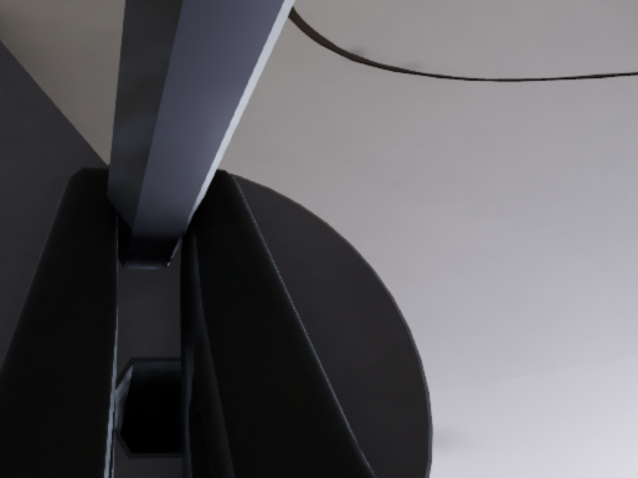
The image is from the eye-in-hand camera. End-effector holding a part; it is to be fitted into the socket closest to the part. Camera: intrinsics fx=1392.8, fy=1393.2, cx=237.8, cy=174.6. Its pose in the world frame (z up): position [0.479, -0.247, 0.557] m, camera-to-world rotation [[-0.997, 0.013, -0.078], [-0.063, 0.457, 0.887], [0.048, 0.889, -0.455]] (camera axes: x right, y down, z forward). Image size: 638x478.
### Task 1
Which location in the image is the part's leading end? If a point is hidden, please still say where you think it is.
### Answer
(144, 234)
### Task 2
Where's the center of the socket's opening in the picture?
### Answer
(160, 406)
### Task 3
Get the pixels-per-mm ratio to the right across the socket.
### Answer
10.0
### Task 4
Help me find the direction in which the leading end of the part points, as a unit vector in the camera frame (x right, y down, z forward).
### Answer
[-0.11, 0.20, 0.97]
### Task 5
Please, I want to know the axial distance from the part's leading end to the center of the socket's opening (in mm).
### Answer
28
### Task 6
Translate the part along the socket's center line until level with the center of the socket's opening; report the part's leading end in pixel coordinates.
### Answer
(125, 348)
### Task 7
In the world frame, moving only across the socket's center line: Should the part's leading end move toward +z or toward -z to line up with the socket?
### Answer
+z
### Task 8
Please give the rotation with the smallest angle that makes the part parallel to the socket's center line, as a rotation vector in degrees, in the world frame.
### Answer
[16, -1, -2]
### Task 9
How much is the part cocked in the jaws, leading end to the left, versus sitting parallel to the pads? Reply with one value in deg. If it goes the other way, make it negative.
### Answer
1
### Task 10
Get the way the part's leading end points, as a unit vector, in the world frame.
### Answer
[0.04, 0.96, -0.27]
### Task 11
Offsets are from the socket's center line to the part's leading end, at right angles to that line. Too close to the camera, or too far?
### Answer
Too far.
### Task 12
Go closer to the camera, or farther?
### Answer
Closer.
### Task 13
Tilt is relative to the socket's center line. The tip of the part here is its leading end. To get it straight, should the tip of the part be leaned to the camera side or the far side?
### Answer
Lean it 16° to the camera side.
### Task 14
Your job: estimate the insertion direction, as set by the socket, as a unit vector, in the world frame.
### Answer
[0.07, 1.00, 0.00]
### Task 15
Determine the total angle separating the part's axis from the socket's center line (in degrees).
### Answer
16
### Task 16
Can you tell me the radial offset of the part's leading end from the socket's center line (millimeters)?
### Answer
7
